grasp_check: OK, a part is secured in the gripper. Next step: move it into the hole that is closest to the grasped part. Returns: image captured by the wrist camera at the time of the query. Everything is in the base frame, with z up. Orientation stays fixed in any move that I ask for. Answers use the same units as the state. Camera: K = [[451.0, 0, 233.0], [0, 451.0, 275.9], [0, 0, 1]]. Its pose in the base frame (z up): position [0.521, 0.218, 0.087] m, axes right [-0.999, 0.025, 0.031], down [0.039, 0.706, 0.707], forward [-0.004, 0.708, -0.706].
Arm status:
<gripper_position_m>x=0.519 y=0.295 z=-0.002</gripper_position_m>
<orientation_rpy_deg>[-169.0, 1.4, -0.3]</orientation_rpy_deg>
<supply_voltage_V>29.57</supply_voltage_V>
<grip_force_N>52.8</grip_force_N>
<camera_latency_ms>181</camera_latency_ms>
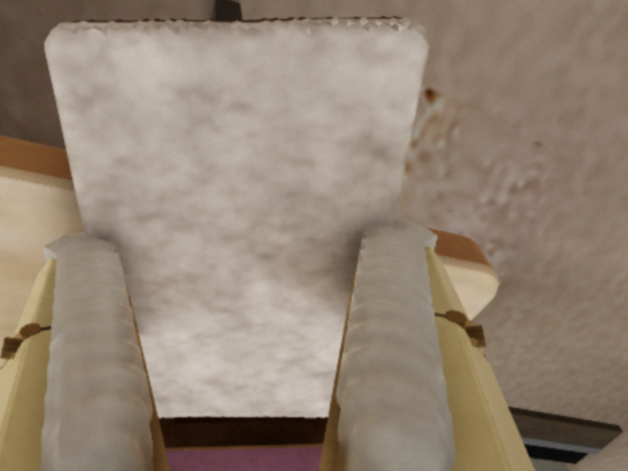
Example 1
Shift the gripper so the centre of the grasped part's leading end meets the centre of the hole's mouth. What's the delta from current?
x=0.006 y=0.005 z=0.003
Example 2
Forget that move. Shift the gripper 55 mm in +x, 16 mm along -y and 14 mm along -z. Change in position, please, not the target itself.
x=0.055 y=-0.016 z=-0.014
